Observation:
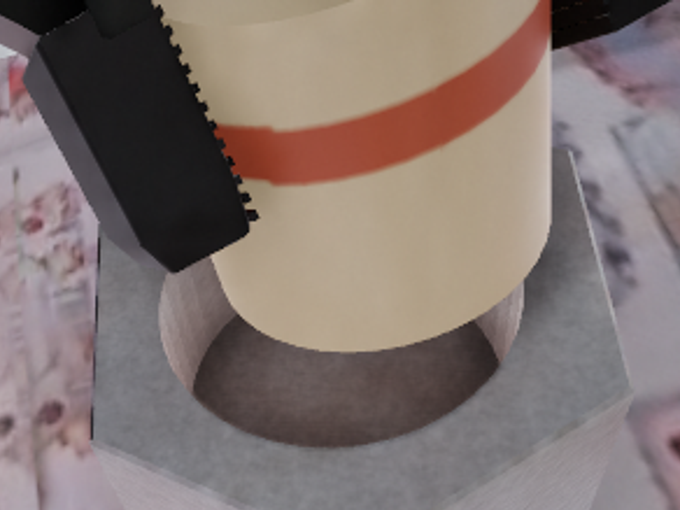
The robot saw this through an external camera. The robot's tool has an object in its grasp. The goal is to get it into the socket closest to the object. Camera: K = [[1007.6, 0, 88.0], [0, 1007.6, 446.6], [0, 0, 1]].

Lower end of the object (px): [375, 233]
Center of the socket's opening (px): [332, 293]
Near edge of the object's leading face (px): [381, 351]
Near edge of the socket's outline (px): [339, 448]
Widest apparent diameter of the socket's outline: 366 px
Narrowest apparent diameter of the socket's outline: 285 px
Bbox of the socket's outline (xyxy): [159, 160, 523, 447]
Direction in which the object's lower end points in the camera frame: [0.35, 0.60, 0.72]
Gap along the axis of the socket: 3 mm
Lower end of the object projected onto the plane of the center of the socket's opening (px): [376, 254]
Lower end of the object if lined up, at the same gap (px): [330, 273]
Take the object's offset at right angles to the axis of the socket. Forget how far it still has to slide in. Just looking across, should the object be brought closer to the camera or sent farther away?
closer
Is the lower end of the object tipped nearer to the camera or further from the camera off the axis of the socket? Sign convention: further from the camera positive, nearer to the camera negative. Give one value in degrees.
-9
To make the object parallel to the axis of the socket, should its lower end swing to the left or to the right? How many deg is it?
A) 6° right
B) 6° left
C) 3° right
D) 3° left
B
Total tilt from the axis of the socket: 11°
